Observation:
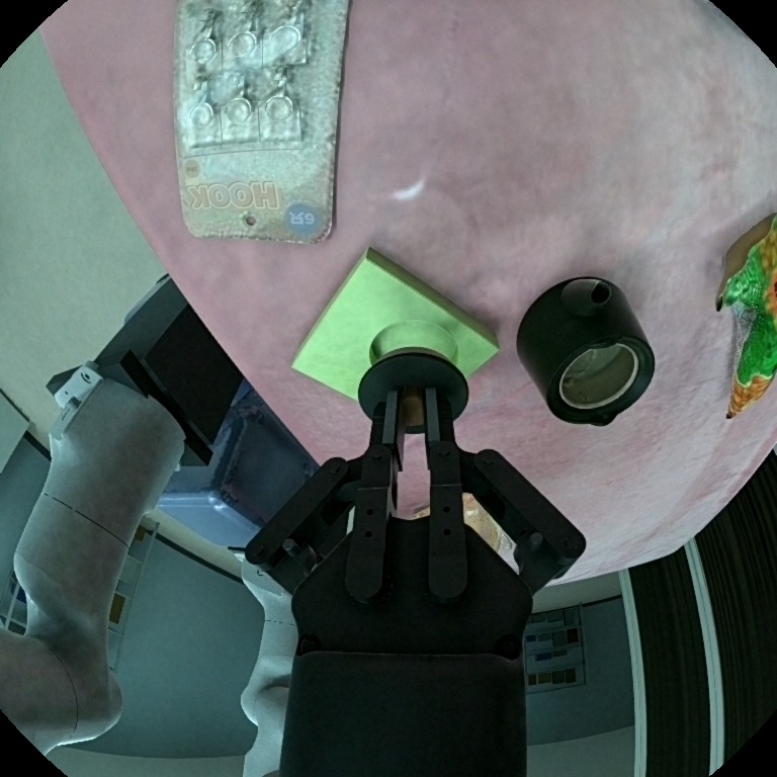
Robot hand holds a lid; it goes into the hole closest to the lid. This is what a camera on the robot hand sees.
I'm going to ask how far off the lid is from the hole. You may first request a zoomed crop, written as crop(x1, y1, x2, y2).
crop(300, 210, 560, 470)
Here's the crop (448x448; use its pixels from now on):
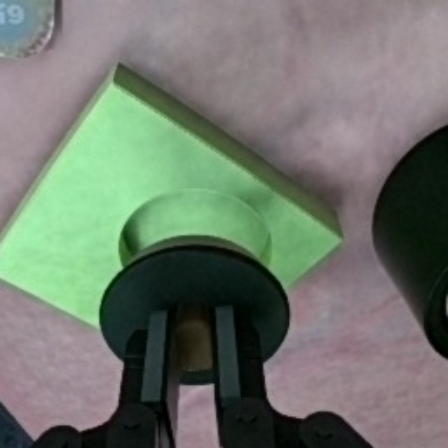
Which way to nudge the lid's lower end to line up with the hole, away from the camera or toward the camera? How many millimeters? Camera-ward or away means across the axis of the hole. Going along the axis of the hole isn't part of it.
Away, 16.4 mm
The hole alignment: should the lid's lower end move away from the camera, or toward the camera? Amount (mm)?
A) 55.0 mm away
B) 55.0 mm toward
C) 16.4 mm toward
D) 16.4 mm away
D
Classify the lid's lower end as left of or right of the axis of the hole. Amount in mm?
Left, 0.2 mm
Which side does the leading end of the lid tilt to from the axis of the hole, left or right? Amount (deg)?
Left, 1°
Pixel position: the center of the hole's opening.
(195, 252)
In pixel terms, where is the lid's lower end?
(194, 295)
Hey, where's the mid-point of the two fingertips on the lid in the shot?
(194, 346)
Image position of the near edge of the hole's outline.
(195, 188)
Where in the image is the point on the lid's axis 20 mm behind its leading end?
(194, 339)
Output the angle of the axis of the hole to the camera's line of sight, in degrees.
40°
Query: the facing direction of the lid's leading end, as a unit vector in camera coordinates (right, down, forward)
[0.04, -0.68, 0.73]
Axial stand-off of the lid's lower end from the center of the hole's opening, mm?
42.0 mm
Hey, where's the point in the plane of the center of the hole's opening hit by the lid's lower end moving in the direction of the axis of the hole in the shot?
(195, 219)
